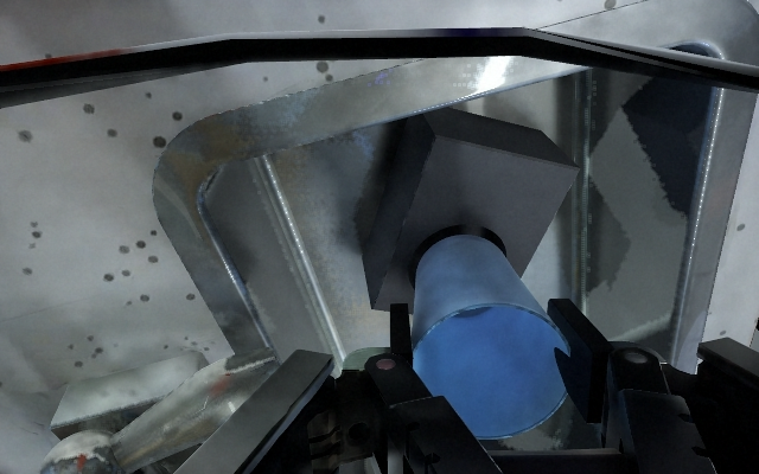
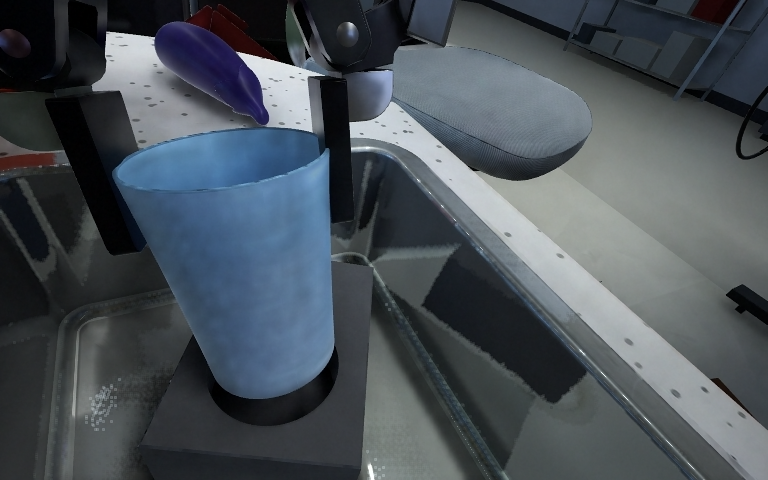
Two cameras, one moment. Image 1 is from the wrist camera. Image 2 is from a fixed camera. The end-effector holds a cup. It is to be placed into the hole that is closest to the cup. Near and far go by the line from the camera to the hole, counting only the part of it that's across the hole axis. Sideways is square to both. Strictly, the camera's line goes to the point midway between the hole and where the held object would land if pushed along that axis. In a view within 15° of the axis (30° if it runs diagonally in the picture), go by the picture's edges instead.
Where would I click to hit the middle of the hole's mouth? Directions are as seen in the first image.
(457, 266)

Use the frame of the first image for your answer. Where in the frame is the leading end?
(462, 276)

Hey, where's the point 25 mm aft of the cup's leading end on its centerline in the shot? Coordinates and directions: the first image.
(470, 306)

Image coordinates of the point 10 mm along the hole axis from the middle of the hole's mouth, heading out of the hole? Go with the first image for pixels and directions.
(464, 281)

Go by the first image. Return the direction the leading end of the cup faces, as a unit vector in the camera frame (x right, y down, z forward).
[0.03, -0.37, 0.93]

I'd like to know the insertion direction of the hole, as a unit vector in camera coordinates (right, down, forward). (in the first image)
[-0.14, -0.55, 0.82]

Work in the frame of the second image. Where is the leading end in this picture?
(275, 350)

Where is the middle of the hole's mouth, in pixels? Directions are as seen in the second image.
(275, 362)

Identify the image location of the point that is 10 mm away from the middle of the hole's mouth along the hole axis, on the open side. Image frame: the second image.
(275, 345)

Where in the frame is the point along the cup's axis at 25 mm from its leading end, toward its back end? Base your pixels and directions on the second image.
(261, 289)

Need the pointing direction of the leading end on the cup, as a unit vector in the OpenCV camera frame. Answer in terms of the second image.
[0.03, 0.86, 0.51]

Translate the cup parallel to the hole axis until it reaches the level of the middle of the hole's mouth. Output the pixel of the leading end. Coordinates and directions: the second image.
(275, 362)

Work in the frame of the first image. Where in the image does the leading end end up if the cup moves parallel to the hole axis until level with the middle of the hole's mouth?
(457, 266)

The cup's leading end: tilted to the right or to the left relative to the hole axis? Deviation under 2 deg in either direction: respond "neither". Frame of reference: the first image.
right

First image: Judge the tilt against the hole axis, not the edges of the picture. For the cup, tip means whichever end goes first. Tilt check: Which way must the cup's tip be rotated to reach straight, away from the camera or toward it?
The tip must be rotated 15° toward the camera.

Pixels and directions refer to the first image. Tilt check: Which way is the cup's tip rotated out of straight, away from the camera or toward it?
The tip is rotated 15° away from the camera.
